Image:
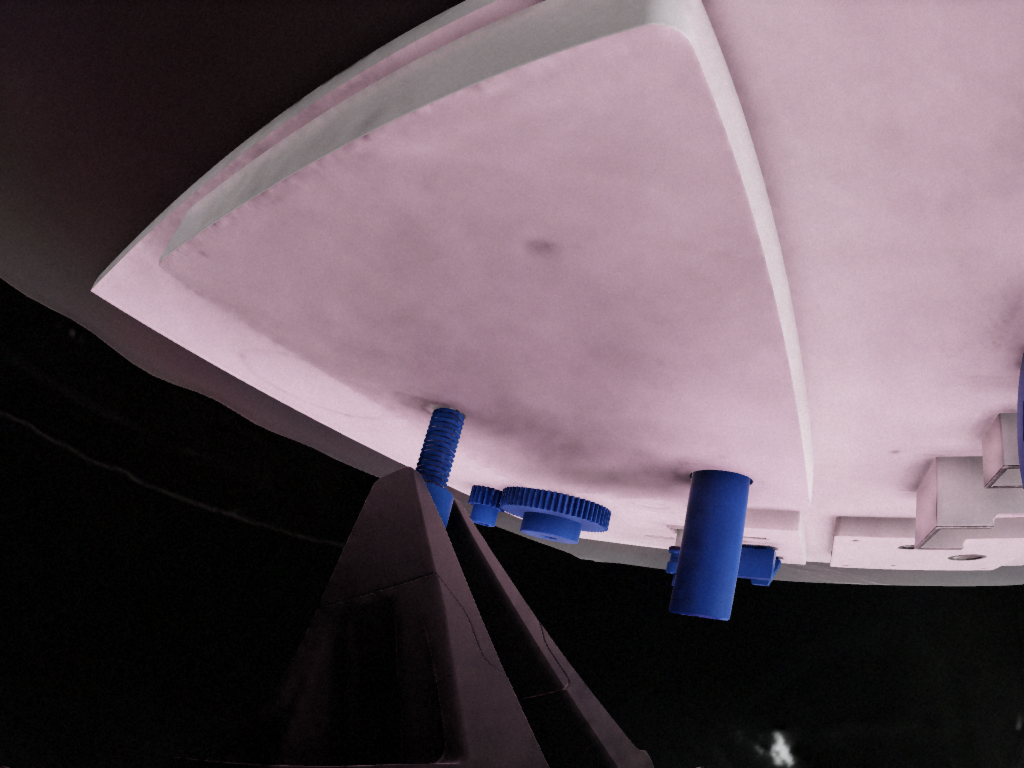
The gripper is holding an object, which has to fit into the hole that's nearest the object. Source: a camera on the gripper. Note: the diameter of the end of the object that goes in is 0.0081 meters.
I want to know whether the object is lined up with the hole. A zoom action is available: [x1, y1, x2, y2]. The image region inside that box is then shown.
[380, 390, 510, 520]
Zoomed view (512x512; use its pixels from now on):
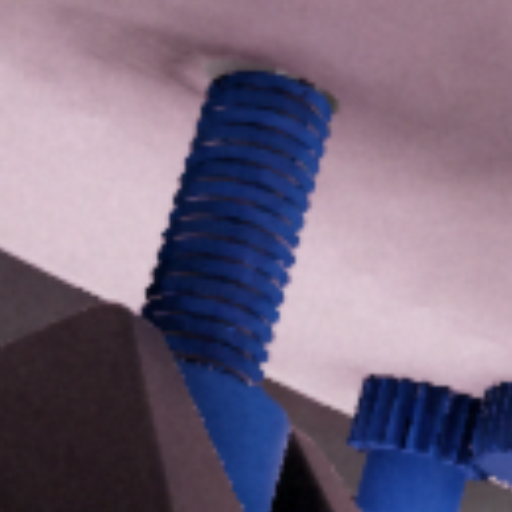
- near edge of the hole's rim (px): [275, 70]
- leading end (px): [270, 102]
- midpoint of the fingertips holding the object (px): [175, 394]

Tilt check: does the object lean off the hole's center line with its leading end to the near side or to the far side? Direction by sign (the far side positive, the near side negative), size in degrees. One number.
11

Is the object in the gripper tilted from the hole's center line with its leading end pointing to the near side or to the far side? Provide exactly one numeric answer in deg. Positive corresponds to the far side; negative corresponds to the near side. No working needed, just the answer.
11
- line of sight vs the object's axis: 63°
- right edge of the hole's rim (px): [337, 110]
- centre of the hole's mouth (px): [270, 89]
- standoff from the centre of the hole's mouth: 1.5 mm
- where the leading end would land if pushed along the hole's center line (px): [277, 79]
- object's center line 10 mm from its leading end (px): [230, 243]

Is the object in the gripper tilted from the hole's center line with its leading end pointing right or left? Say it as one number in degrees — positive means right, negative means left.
0

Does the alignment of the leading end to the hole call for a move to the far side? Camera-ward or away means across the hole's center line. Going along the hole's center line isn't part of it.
yes
